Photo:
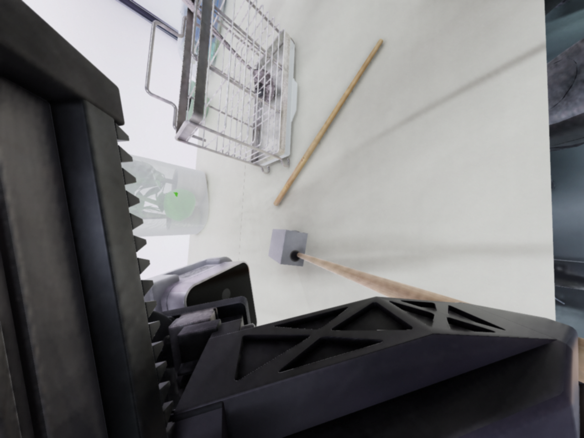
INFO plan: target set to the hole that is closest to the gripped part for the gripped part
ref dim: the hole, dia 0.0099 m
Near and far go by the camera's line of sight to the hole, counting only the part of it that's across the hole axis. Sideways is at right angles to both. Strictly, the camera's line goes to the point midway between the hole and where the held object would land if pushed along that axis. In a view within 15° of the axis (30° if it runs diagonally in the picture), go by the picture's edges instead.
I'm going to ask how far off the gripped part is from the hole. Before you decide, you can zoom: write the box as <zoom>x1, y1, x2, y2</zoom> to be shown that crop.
<zoom>270, 200, 370, 300</zoom>
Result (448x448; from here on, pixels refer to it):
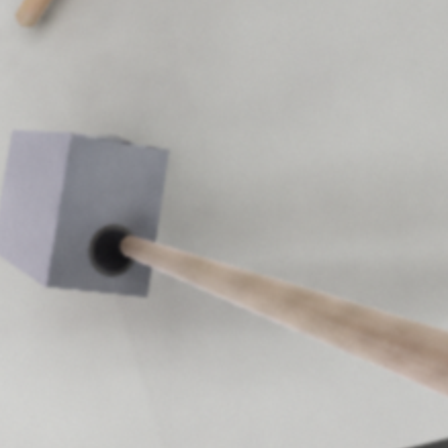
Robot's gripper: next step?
Move the gripped part 2 mm down in the image and 2 mm towards the camera. Then guide it straight in.
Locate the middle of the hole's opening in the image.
[113, 250]
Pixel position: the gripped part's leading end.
[129, 245]
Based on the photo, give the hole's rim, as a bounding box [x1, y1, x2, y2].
[93, 229, 132, 271]
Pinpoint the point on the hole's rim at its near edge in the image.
[94, 243]
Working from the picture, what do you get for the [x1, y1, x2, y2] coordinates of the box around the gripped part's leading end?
[119, 235, 138, 256]
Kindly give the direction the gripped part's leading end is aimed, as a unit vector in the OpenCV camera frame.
[-0.34, 0.05, 0.94]
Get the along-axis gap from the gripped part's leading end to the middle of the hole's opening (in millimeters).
3
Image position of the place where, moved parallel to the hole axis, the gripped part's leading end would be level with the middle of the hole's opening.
[123, 243]
